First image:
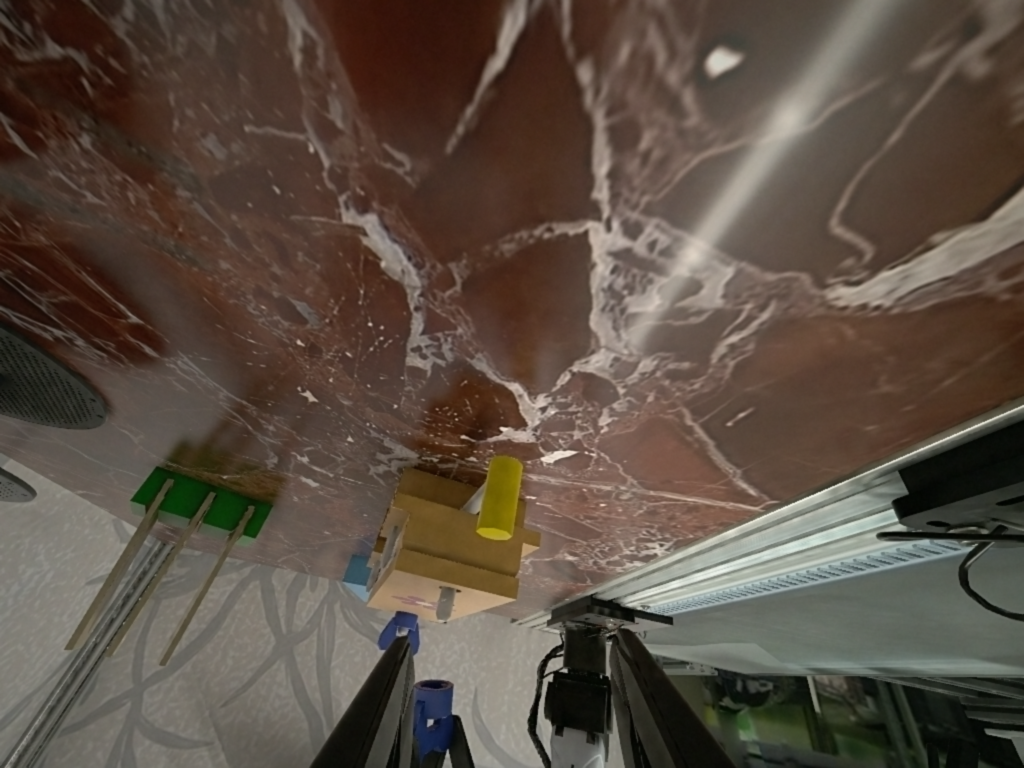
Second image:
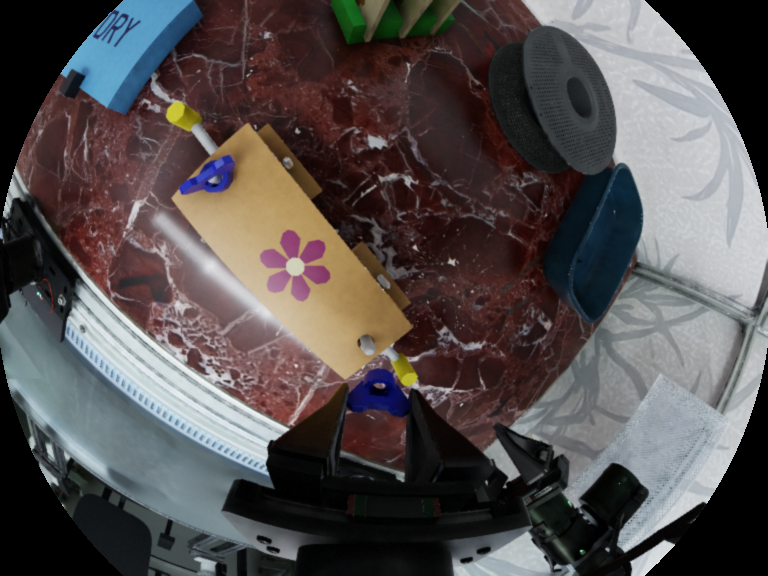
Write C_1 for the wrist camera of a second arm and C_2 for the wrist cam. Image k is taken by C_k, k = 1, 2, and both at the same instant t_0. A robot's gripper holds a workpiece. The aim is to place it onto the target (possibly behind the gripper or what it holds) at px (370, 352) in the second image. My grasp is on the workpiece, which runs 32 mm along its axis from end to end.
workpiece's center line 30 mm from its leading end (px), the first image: (427, 755)
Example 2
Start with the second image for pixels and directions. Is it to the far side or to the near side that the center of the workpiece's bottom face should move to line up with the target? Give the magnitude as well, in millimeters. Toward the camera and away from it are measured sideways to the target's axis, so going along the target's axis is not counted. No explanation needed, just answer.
near side, 3.9 mm
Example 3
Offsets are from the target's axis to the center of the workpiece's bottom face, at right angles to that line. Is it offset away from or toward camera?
Away
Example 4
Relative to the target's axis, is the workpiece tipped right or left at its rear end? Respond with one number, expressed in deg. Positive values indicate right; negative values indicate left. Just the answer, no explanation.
-14
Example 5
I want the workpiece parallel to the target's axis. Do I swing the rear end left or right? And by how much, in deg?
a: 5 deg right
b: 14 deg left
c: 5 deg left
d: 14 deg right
d
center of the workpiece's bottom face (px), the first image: (434, 684)
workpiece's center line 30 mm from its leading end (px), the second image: (378, 410)
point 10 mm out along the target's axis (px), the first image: (437, 640)
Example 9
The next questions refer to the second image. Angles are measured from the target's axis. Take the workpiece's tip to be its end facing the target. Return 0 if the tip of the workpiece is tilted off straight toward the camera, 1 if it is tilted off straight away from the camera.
1
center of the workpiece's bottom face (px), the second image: (379, 380)
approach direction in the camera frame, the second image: [-0.26, -0.32, 0.91]
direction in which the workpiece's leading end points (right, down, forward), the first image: [0.04, -0.91, 0.41]
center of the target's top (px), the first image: (441, 620)
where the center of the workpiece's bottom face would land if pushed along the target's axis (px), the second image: (369, 356)
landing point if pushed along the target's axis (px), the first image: (447, 621)
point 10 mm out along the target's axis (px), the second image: (373, 359)
